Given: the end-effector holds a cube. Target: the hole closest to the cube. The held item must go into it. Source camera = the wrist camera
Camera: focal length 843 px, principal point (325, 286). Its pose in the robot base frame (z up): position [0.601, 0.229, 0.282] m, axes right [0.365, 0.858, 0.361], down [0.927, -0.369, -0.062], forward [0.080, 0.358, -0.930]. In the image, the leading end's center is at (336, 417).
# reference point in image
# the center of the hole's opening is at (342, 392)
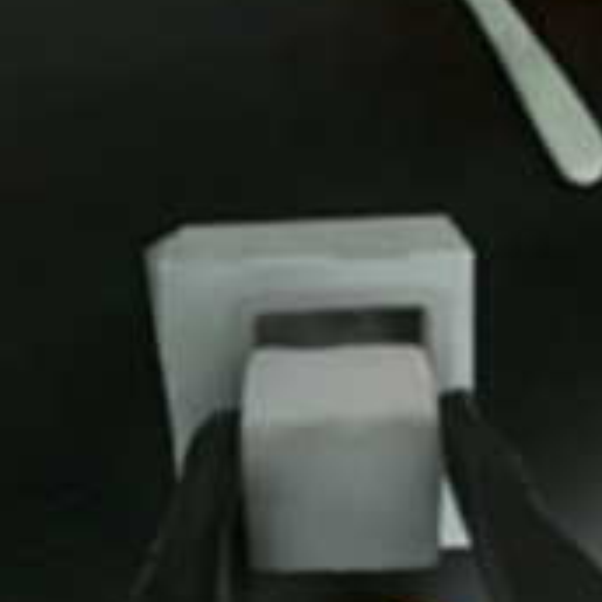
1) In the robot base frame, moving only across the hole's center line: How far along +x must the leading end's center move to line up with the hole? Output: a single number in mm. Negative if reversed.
-2.5
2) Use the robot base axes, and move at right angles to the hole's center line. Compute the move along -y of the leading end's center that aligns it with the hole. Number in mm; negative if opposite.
-1.9
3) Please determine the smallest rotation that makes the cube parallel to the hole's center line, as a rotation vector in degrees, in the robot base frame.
[-2, -4, -2]
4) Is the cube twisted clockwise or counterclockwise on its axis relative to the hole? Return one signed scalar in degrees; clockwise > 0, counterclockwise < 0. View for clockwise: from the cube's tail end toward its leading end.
1.0
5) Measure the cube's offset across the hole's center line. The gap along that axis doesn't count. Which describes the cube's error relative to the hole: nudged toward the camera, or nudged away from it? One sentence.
It's nudged away from the camera.
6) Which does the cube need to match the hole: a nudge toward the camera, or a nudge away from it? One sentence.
It needs a nudge toward the camera.
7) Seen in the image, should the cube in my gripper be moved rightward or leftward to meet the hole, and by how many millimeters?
Rightward, 1.4 mm
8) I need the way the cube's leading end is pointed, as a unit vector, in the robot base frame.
[-0.26, 0.46, -0.85]
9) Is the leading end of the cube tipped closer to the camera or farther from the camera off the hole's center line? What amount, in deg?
Closer, 4.7 deg
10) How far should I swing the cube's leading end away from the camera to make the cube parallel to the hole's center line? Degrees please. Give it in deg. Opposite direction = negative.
4.7
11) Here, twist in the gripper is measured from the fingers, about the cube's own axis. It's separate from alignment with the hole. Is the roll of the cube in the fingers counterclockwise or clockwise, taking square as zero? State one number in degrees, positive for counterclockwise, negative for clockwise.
-7.0
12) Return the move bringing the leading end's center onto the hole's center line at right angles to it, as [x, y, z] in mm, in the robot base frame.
[-2.5, 1.9, 1.5]
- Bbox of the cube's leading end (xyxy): [247, 340, 423, 490]
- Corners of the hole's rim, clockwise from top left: (245, 311), (431, 303), (433, 469), (257, 477)
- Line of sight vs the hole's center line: 23.2 deg
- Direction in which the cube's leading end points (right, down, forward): [-0.01, -0.35, 0.94]
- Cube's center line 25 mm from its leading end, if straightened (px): (339, 480)
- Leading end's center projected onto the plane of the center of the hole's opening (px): (335, 407)
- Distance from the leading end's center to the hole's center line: 3.5 mm
